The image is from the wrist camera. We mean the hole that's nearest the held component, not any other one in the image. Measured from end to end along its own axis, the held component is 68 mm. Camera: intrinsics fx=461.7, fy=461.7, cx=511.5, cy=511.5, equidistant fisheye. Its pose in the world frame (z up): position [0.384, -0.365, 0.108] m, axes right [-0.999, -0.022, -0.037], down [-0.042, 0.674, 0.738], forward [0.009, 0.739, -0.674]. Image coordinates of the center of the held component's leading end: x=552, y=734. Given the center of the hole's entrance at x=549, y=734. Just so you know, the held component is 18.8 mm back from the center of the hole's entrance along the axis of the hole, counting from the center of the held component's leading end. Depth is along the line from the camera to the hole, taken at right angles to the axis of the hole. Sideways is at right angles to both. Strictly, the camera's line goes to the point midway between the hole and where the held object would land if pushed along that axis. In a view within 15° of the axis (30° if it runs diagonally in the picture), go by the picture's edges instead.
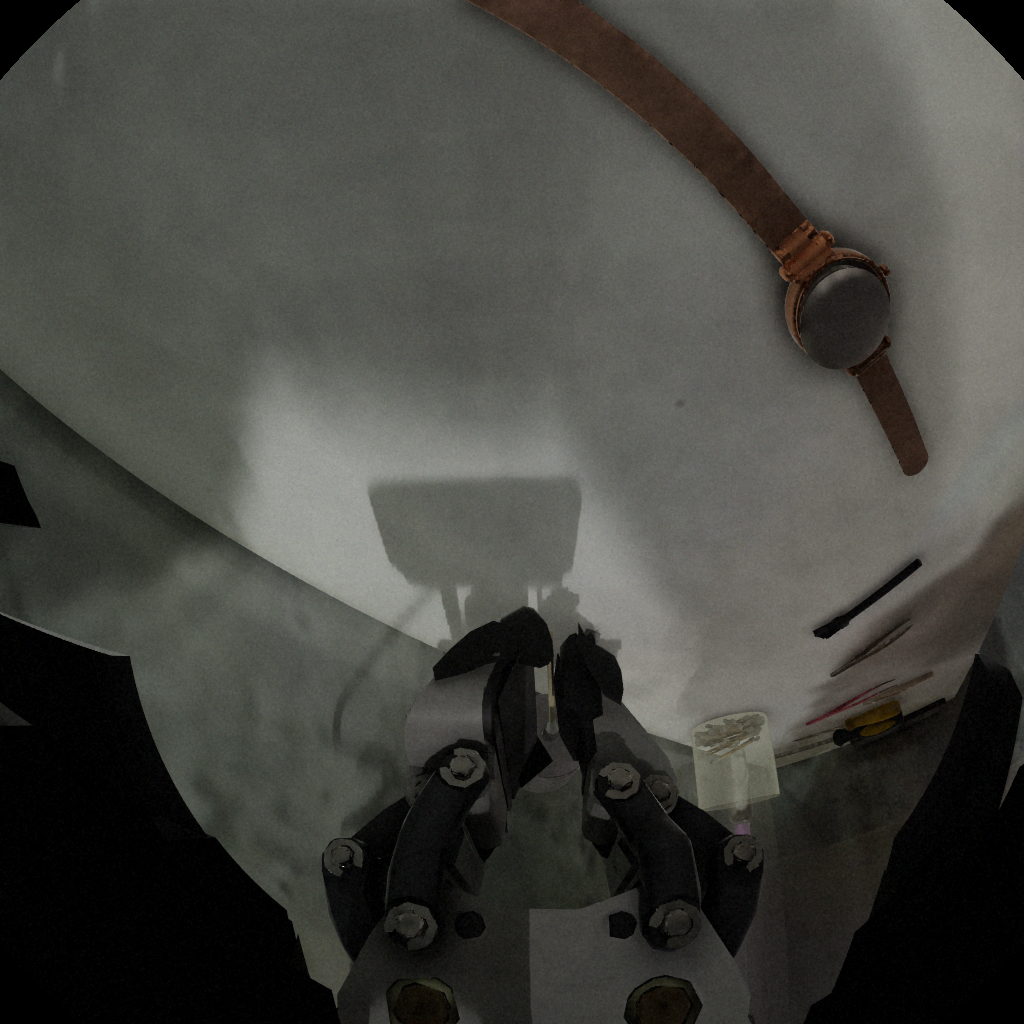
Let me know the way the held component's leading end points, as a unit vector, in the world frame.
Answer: [-0.11, 0.98, 0.16]
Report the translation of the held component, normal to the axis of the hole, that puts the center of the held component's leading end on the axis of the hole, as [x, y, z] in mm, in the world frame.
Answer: [-0.5, 0.0, -4.9]
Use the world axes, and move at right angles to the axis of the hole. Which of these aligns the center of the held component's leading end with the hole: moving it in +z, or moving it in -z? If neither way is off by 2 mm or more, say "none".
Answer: -z
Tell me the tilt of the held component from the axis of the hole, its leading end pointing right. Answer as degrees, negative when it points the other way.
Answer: +9
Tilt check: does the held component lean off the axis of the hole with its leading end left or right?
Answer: Right
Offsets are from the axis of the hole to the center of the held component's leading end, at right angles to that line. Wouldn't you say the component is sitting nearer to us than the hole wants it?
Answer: Yes
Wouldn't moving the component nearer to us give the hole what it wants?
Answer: No
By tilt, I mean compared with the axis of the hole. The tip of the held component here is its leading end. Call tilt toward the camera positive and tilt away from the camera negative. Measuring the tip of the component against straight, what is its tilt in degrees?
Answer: +7°
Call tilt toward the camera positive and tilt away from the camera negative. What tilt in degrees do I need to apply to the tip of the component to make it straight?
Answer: -7°
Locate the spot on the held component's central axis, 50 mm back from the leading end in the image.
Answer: x=550, y=668
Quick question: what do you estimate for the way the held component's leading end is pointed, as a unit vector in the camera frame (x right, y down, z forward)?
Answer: [0.08, 0.79, 0.61]
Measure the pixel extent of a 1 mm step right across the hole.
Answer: 2.3
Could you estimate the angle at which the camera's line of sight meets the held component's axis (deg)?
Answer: 24 degrees
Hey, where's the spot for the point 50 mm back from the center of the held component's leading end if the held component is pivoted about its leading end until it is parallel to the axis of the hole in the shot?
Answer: x=569, y=692
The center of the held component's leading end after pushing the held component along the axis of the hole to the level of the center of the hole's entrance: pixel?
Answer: x=548, y=744
